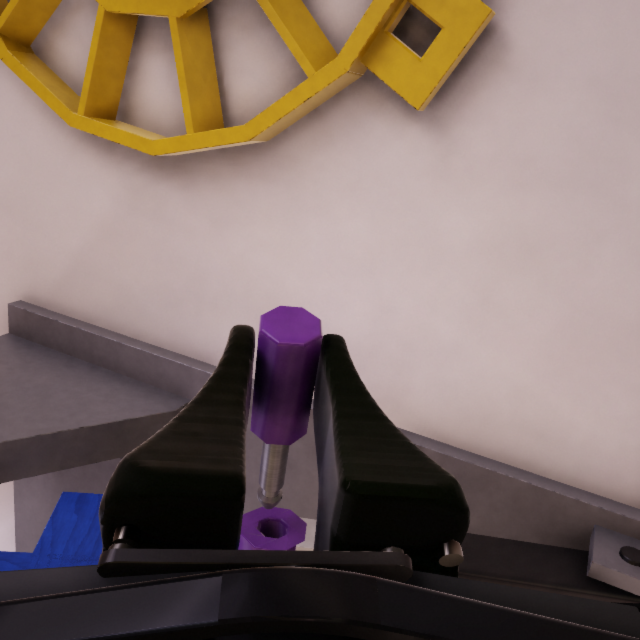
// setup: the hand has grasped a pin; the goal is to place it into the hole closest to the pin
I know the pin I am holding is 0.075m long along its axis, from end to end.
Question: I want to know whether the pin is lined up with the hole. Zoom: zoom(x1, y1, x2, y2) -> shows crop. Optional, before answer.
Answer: zoom(160, 400, 340, 580)
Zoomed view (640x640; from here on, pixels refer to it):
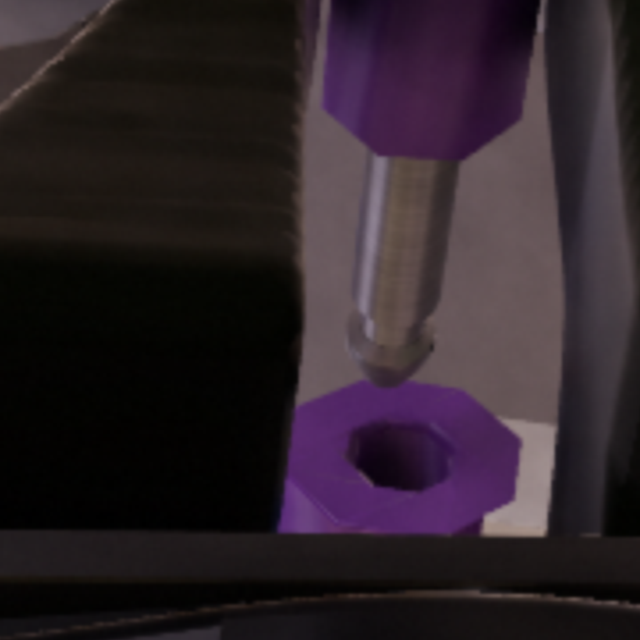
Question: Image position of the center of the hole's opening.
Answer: (403, 454)
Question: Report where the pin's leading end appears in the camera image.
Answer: (386, 370)
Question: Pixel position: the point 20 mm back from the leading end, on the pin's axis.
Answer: (403, 229)
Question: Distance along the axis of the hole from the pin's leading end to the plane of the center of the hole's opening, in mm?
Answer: 8.3 mm
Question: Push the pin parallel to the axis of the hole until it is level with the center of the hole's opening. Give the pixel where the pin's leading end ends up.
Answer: (377, 447)
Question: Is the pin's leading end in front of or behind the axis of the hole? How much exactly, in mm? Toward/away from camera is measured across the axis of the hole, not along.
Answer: 0.7 mm behind
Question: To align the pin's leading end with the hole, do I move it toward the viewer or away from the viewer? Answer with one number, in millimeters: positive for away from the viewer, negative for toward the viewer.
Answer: -0.7
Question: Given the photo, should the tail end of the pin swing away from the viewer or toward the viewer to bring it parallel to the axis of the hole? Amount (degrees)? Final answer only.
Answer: 19 deg away
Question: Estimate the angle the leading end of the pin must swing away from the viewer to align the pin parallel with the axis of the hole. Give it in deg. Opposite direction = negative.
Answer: -19
